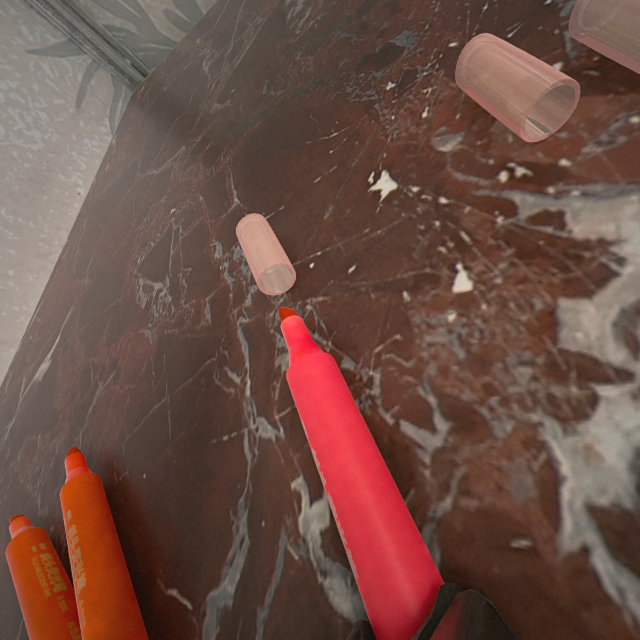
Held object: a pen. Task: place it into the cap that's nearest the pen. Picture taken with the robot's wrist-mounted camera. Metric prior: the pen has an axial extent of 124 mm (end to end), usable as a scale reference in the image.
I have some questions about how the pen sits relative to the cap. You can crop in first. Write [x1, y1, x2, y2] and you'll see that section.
[220, 230, 350, 360]
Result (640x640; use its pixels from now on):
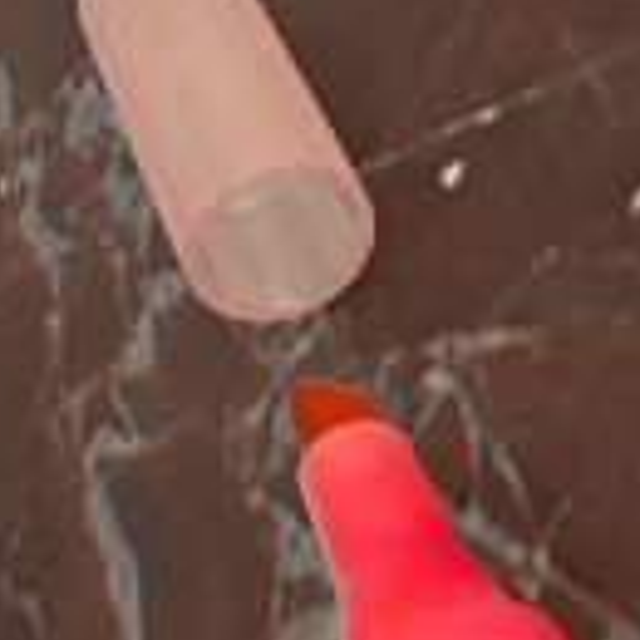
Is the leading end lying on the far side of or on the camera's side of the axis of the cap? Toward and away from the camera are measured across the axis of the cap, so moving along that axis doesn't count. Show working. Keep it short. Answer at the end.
Leading end at [324, 393], cap at [281, 246]
Gap along the axis ≈ 12.3 mm
Pushed straight in, it lands at [273, 282]
Its miss has a component of 29.3 px away from the camera
Scale that way ≈ 10.27 px/mm
Offset = 29.3 / 10.27 = 2.9 mm
=> far side
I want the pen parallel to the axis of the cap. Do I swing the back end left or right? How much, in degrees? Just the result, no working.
right, 2 deg
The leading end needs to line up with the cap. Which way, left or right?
right
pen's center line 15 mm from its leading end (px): [389, 548]
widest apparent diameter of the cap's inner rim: 156 px
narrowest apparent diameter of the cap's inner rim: 118 px
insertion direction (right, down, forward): [-0.37, -0.68, 0.63]
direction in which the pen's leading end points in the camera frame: [-0.34, -0.67, 0.66]
